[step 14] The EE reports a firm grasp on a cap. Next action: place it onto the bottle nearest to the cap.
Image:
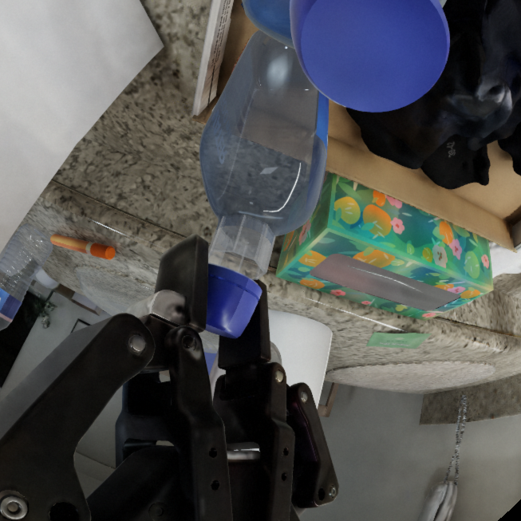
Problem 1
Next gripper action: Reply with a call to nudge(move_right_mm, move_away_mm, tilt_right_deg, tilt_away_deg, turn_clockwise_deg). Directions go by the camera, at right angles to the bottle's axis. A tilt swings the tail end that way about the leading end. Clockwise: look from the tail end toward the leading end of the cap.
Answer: nudge(2.3, -1.5, 2, -6, 0)
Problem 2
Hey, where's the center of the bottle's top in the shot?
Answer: (235, 265)
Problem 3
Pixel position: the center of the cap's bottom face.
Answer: (225, 278)
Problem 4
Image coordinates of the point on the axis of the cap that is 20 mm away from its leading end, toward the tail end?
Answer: (207, 323)
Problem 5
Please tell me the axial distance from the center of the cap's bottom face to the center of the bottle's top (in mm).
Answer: 6 mm
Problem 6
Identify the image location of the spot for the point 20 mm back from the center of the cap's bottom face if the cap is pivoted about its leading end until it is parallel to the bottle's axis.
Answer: (209, 323)
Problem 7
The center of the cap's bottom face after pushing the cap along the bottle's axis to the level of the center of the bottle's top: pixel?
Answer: (229, 265)
